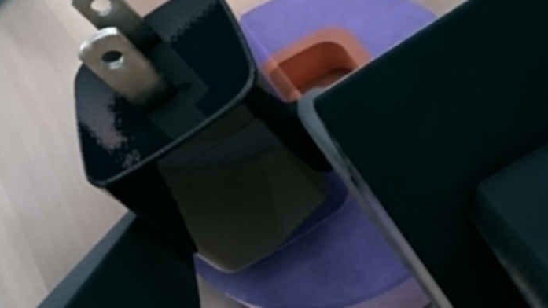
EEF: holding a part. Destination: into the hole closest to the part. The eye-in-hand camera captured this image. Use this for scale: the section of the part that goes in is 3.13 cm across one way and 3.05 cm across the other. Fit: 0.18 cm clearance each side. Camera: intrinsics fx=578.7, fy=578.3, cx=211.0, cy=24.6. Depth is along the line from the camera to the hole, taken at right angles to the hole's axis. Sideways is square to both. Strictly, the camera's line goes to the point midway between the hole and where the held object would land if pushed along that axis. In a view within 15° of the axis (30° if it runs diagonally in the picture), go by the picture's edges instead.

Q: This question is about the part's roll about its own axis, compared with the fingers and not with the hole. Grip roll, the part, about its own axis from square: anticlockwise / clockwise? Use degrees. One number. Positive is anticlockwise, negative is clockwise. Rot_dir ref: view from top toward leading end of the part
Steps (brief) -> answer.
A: Across its leading end, its midline runs from (197, 217) to (328, 137)
Square in the fingers, that would run from (197, 217) to (328, 136)
So it's rolled about 0°
So: 0
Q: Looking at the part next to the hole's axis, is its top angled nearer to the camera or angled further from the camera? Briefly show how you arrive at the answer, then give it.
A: Leading end at (261, 177)
50 mm back along its center line: (106, 29)
If it were straight, that would be at (123, 43)
The difference has a component of 22.4 px further from the camera
At about 4.51 px/mm, that's 22.4 / 4.51 = 5.0 mm
Its top leans asin(5.0 / 50) = 6° that way, so its leading end points nearer to the camera
So: Further
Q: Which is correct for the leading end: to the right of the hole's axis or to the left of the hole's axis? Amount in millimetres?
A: 13.7 mm left
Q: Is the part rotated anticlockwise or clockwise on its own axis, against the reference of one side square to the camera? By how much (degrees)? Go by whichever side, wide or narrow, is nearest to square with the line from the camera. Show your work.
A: Across its leading end, its midline runs from (197, 217) to (328, 137)
Square to the camera, that would run from (207, 237) to (313, 119)
So it's rolled about 20° clockwise
So: 20° clockwise
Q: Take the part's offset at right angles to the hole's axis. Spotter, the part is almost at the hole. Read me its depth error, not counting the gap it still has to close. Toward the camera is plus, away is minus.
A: +8.8 mm
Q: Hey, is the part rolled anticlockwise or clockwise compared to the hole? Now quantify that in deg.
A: 1° anticlockwise
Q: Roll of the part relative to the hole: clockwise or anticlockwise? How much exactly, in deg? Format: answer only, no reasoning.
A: 1° anticlockwise
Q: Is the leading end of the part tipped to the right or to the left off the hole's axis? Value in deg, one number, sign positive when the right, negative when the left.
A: 1
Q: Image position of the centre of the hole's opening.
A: (299, 121)
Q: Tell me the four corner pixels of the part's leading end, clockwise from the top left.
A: (180, 159), (299, 84), (365, 201), (217, 287)
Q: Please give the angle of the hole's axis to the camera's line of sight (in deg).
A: 33
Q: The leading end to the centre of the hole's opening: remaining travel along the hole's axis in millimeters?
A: 7.9 mm
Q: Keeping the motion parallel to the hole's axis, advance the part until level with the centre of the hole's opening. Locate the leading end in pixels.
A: (276, 192)
